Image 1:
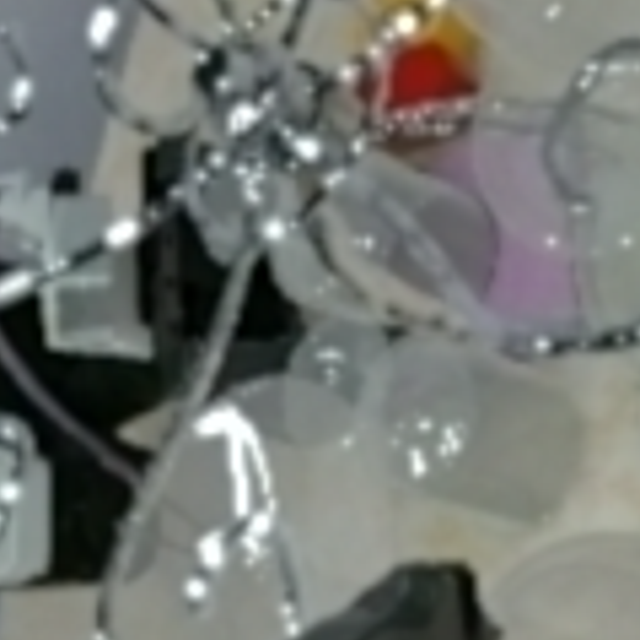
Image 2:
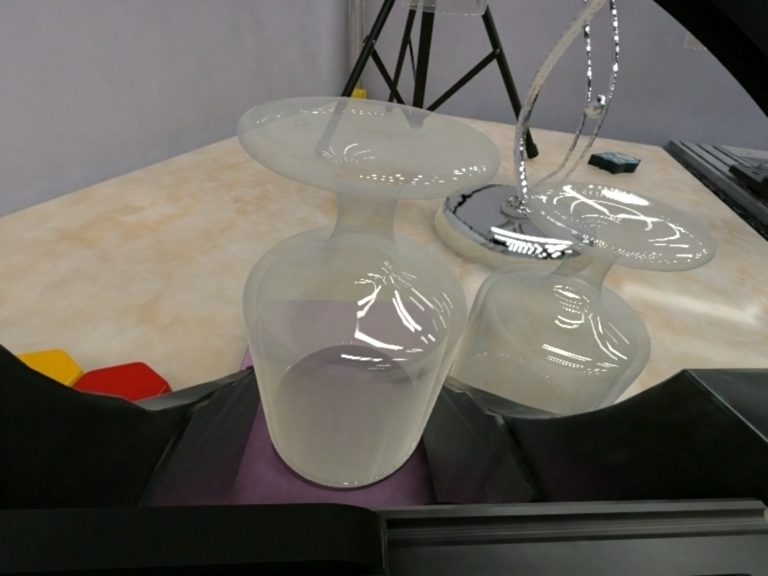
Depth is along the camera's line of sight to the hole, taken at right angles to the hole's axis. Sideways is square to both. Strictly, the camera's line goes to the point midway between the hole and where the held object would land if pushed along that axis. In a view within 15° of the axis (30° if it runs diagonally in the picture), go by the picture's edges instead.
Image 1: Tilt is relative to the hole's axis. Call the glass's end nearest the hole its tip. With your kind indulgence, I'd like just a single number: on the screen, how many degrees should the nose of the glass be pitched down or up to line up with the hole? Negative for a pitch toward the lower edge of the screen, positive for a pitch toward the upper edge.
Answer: -3°
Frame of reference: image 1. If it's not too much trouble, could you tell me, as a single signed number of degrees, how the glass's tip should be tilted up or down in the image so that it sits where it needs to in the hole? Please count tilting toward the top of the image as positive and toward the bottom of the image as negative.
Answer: -3°
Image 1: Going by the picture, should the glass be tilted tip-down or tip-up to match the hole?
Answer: tip-down
